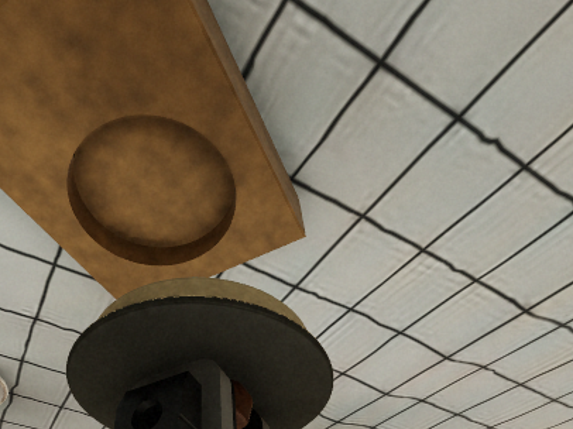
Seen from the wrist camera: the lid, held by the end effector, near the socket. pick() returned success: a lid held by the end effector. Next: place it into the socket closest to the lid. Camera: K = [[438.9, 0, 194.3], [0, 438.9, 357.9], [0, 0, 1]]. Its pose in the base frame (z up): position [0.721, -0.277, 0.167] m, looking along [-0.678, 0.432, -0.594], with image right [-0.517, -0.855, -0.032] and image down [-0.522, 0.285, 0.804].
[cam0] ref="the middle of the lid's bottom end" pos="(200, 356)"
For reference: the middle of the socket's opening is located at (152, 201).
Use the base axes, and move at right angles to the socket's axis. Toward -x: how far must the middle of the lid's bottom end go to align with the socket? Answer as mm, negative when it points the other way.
-2.0
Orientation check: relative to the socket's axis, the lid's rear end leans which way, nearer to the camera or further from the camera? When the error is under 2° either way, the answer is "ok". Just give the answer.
ok
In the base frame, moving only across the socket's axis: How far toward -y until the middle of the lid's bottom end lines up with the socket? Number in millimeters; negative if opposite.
-21.5
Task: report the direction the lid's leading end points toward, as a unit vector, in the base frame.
[-0.02, 0.00, -1.00]
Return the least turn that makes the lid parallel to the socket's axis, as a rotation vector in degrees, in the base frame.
[0, -1, 0]
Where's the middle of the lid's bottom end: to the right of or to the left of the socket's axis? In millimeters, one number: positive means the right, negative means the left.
18.3
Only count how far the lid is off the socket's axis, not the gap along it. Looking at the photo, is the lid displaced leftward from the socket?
No
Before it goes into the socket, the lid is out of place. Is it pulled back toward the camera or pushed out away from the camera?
Pulled back
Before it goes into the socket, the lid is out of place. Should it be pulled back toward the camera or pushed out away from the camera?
Pushed out
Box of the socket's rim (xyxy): [66, 114, 236, 265]
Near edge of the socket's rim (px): (155, 115)
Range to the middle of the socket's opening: 17.2 cm
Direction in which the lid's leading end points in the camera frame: [0.05, -0.79, 0.61]
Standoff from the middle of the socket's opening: 77.3 mm
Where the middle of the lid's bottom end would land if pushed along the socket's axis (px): (205, 179)
